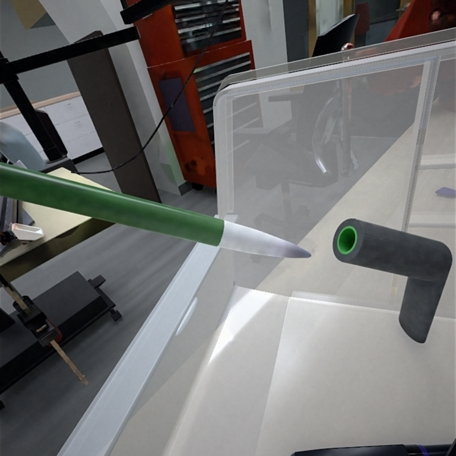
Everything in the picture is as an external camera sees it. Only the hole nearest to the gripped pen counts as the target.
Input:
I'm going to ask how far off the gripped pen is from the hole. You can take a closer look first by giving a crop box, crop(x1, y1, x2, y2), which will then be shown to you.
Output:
crop(220, 170, 440, 390)
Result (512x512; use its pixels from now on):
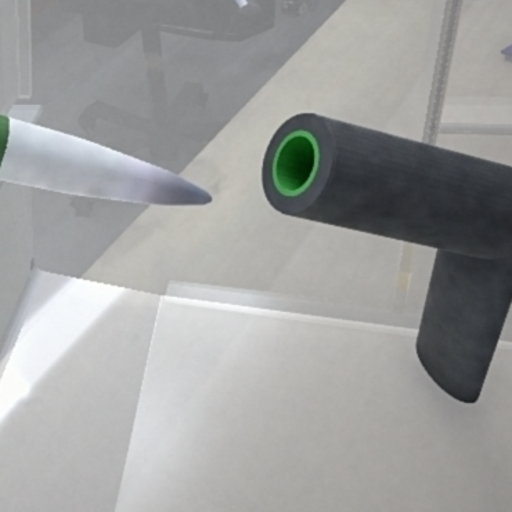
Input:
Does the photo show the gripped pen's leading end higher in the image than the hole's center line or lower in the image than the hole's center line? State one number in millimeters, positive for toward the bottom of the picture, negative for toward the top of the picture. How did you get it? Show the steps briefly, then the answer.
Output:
Leading end at (210, 199), hole at (294, 163)
Gap along the axis ≈ 16.6 mm
Pushed straight in, it lands at (309, 221)
Its miss has a component of 53.3 px toward the bottom of the picture
Scale that way ≈ 6.47 px/mm
Offset = 53.3 / 6.47 = 8.2 mm
Answer: 8.2
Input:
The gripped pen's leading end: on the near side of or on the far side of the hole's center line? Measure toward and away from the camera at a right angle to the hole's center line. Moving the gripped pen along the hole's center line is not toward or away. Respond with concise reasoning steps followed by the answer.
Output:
Leading end at (210, 199), hole at (294, 163)
Gap along the axis ≈ 16.6 mm
Pushed straight in, it lands at (309, 221)
Its miss has a component of 27.7 px to the near side
Scale that way ≈ 4.36 px/mm
Offset = 27.7 / 4.36 = 6.4 mm
Answer: near side
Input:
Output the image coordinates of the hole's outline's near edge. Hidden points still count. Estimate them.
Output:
(313, 166)
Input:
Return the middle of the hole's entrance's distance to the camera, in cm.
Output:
10.9 cm
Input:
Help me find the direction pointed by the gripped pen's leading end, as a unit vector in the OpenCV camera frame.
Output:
[0.95, 0.24, 0.21]
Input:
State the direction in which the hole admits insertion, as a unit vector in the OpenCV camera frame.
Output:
[0.95, 0.22, 0.22]
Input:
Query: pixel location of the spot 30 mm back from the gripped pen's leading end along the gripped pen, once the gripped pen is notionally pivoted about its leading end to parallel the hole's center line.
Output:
(12, 155)
